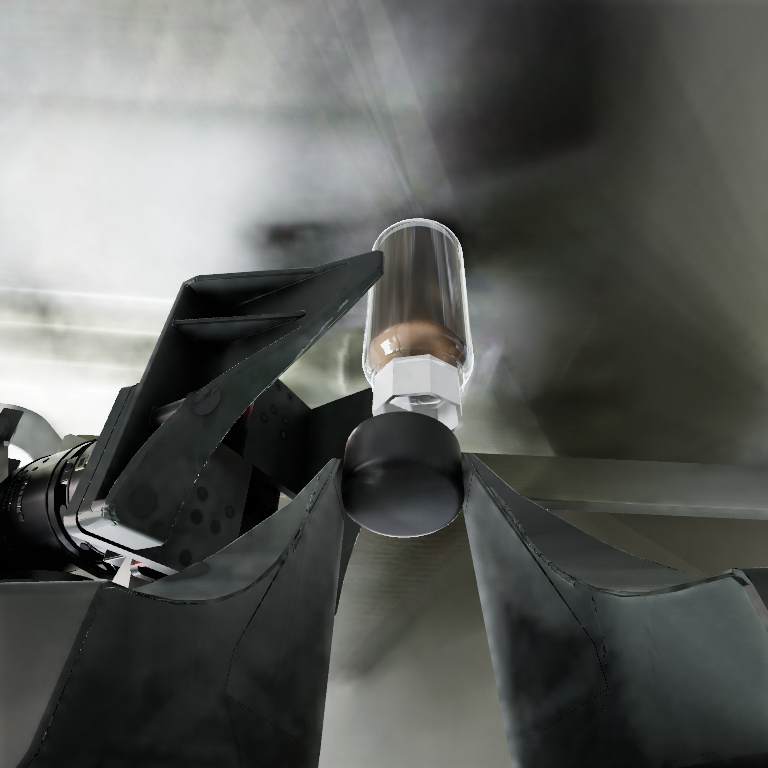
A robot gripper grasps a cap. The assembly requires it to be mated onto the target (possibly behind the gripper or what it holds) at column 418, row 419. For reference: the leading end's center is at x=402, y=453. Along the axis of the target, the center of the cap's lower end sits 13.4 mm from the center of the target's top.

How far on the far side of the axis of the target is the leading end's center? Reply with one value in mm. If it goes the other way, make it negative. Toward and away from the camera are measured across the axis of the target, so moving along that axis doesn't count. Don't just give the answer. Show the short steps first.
Leading end at x=402, y=453, target at x=418, y=419
Gap along the axis ≈ 13.4 mm
Pushed straight on, it lands at x=403, y=419
Its miss has a component of 0.5 px nearer to the camera
Scale that way ≈ 1.66 px/mm
Offset = 0.5 / 1.66 = 0.3 mm
Answer: -0.3
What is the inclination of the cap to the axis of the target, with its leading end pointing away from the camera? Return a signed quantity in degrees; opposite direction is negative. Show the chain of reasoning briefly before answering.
Leading end at x=402, y=453
10 mm back along its center line: x=402, y=477
If it were straight, that would be at x=402, y=482
The difference has a component of 3.7 px nearer to the camera
At about 1.51 px/mm, that's 3.7 / 1.51 = 2.5 mm
Its tail end leans asin(2.5 / 10) = 14° that way, so its leading end points further from the camera
Answer: 14
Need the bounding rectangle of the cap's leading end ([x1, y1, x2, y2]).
[345, 410, 460, 491]
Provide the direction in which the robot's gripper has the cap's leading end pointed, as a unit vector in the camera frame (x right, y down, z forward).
[0.05, -0.61, 0.79]
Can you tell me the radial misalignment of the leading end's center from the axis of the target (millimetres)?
5.1
